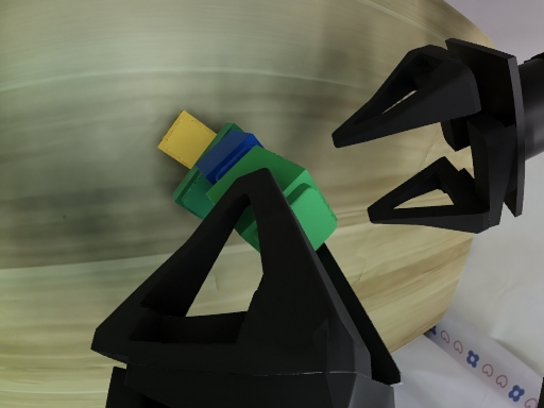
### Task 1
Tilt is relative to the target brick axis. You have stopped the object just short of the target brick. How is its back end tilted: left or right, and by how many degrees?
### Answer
Right, 7°
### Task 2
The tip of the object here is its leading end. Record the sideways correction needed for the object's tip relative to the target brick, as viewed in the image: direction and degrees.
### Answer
Right, 7°
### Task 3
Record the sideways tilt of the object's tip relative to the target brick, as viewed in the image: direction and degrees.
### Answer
Left, 7°
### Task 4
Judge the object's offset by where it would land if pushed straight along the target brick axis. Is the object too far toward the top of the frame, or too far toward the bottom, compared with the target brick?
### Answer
Too far toward the bottom
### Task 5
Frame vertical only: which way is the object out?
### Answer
Toward the bottom
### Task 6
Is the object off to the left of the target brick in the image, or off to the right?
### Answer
It's off to the left.
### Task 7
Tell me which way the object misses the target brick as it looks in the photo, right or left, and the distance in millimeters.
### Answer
Left, 2.9 millimeters
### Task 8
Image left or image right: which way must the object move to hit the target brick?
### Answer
Image right
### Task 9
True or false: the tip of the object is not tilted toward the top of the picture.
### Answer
False
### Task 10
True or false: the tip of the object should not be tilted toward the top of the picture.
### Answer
True
